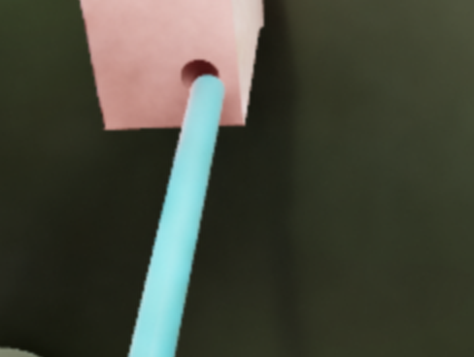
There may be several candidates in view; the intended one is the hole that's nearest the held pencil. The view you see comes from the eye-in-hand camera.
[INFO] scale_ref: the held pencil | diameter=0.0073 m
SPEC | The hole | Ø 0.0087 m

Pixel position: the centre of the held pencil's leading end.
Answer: [208, 86]

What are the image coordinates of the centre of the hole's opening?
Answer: [200, 76]

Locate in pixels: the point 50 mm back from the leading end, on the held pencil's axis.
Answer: [174, 246]

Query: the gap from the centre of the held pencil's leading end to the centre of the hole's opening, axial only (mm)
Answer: 4 mm

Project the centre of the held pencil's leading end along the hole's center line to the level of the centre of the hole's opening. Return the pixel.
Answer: [211, 77]

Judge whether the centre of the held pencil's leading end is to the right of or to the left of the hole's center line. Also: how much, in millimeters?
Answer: right, 2 mm

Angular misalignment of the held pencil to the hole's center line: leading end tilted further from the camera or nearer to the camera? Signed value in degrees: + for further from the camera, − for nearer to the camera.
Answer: -6

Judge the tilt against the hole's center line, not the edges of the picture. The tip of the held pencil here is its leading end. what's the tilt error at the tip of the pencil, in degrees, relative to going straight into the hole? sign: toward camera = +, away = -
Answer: +6°
